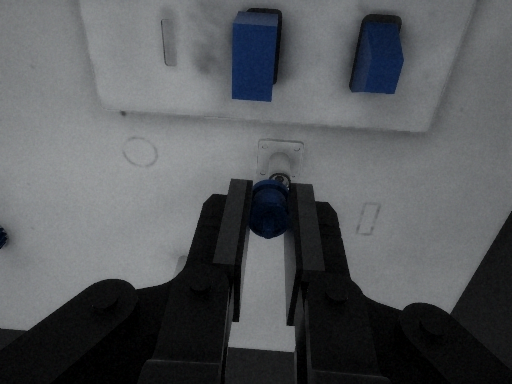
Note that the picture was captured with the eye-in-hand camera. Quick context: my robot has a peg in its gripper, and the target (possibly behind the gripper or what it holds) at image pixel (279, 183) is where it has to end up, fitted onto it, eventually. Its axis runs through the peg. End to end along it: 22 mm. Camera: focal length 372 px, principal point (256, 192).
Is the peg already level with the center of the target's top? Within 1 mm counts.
No
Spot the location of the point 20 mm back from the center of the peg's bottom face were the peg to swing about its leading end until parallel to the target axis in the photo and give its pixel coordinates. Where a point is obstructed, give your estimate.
(267, 237)
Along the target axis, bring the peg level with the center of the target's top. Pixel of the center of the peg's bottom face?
(270, 179)
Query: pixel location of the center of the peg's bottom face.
(269, 197)
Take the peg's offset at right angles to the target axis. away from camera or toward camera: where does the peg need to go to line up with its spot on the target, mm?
away from camera, 1.7 mm
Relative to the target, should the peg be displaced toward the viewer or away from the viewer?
Away from the viewer
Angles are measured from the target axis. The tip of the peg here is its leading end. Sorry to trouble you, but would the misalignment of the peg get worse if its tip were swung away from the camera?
Yes
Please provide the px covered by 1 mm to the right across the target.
2.7
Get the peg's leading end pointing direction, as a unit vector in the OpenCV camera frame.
[0.05, -0.48, 0.88]
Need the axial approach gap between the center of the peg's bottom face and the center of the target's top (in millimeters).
11.0 mm
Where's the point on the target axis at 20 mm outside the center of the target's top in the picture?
(278, 218)
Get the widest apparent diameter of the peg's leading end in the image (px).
42 px
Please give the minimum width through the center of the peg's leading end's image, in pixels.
36 px
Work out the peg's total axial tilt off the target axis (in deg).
8°
